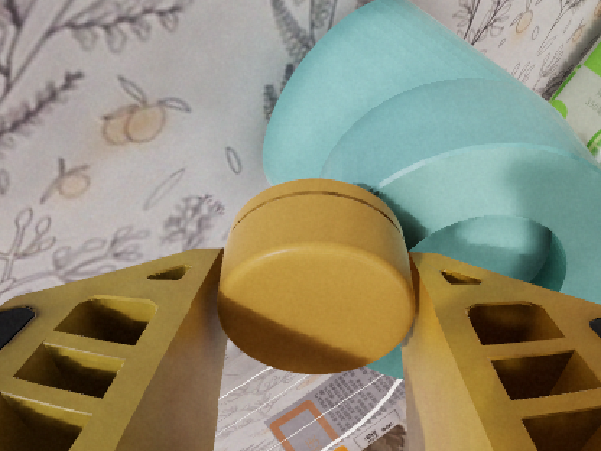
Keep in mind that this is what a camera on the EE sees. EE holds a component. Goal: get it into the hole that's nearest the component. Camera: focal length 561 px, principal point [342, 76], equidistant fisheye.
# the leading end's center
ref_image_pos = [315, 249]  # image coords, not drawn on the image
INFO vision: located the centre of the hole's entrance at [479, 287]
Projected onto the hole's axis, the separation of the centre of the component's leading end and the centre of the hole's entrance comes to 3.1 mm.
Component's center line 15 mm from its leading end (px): [315, 314]
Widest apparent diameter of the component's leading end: 175 px
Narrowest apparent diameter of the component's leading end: 130 px
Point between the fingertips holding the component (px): [317, 273]
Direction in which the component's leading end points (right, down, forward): [-0.04, -0.40, 0.92]
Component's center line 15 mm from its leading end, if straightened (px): [313, 314]
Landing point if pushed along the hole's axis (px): [316, 237]
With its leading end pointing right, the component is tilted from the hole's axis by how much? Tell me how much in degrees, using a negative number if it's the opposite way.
-1.0
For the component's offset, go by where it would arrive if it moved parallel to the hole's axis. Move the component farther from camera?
Yes
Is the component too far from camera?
No
